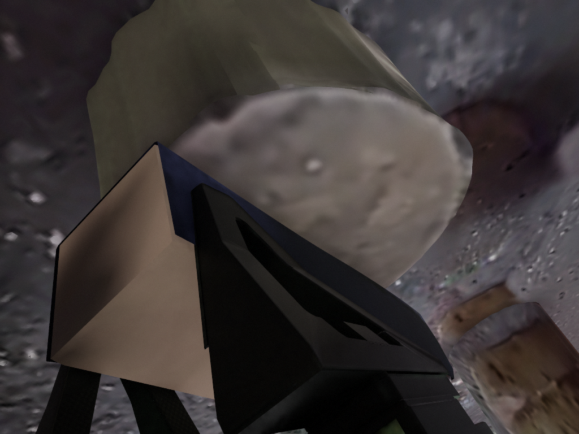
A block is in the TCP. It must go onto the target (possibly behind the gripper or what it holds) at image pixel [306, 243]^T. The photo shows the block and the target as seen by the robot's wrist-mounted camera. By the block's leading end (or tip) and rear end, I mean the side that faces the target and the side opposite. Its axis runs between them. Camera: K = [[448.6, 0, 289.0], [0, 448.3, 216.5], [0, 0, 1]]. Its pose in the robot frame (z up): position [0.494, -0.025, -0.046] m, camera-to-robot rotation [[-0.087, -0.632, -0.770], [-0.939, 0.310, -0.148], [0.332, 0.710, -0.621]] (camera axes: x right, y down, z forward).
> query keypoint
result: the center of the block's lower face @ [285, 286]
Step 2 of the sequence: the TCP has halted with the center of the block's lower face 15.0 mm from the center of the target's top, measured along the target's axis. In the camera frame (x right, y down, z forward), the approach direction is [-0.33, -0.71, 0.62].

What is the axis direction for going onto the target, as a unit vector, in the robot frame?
[0.00, 0.00, -1.00]

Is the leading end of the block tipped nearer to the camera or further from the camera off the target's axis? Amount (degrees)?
Further, 7°

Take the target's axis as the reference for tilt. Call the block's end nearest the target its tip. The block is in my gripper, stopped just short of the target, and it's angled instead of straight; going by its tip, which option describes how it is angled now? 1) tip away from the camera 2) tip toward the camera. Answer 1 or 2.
1

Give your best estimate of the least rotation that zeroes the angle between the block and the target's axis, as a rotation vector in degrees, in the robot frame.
[1, -7, 0]

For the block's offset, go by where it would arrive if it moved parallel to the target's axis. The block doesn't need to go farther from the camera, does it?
No, it doesn't.

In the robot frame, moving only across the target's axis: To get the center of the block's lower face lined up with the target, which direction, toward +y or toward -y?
-y
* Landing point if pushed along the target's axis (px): [275, 261]
